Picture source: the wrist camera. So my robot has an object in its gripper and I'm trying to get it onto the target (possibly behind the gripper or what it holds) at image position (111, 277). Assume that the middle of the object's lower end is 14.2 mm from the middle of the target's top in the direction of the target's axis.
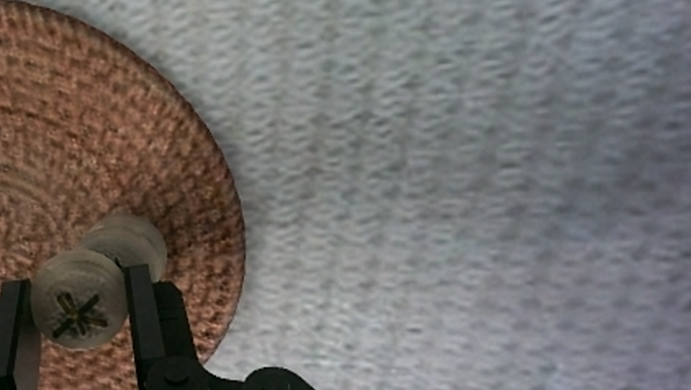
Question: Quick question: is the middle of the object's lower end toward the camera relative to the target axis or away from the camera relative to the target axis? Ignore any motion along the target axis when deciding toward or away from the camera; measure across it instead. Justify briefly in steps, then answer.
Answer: Leading end at x=80, y=293, target at x=111, y=277
Gap along the axis ≈ 14.2 mm
Pushed straight on, it lands at x=92, y=265
Its miss has a component of 3.5 px toward the camera
Scale that way ≈ 2.87 px/mm
Offset = 3.5 / 2.87 = 1.2 mm
So: toward
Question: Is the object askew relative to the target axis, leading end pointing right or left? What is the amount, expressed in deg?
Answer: left, 7°
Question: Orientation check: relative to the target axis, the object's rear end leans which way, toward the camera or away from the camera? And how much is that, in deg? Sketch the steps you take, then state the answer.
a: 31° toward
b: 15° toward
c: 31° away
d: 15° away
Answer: If it were straight, the object would be seen about 37° from end-on
It's seen about 22° from end-on
Its rear end leans 37 - 22 = 15° toward the camera, so its leading end points away from the camera
So: b
